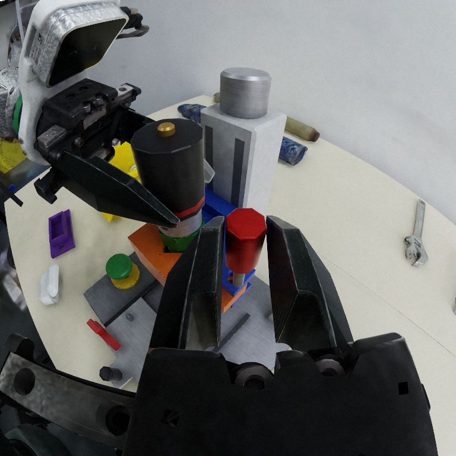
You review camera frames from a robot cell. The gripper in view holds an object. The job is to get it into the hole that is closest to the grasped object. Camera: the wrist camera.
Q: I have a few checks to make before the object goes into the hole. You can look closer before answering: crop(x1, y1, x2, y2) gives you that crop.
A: crop(190, 230, 290, 330)
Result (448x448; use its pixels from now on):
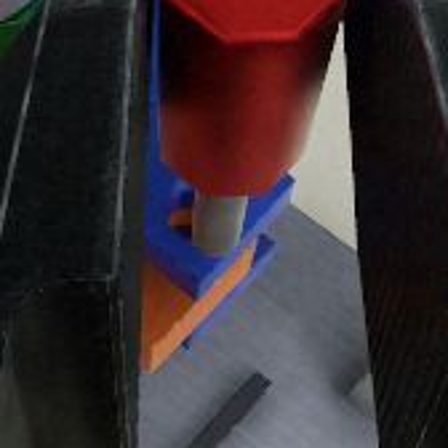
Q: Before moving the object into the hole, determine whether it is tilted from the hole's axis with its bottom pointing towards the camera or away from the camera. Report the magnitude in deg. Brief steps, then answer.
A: If it were straight, the object would be seen about 24° from end-on
It's seen about 22° from end-on
Its upper end leans 24 - 22 = 2° towards the camera, so its bottom points away from the camera
So: 2° away
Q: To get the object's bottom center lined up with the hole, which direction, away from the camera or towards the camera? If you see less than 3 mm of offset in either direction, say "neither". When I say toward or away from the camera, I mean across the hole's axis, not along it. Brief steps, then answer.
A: Bottom at [213, 249], hole at [193, 210]
Gap along the axis ≈ 4.5 mm
Pushed straight in, it lands at [210, 262]
Its miss has a component of 48.4 px towards the camera
Scale that way ≈ 6.37 px/mm
Offset = 48.4 / 6.37 = 7.6 mm
So: Away
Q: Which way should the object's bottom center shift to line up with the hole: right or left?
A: Left
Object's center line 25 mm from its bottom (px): [224, 169]
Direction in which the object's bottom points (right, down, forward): [-0.01, 0.59, 0.81]
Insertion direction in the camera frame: [-0.04, 0.62, 0.78]
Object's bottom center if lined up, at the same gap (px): [195, 196]
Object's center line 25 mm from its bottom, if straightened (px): [230, 161]
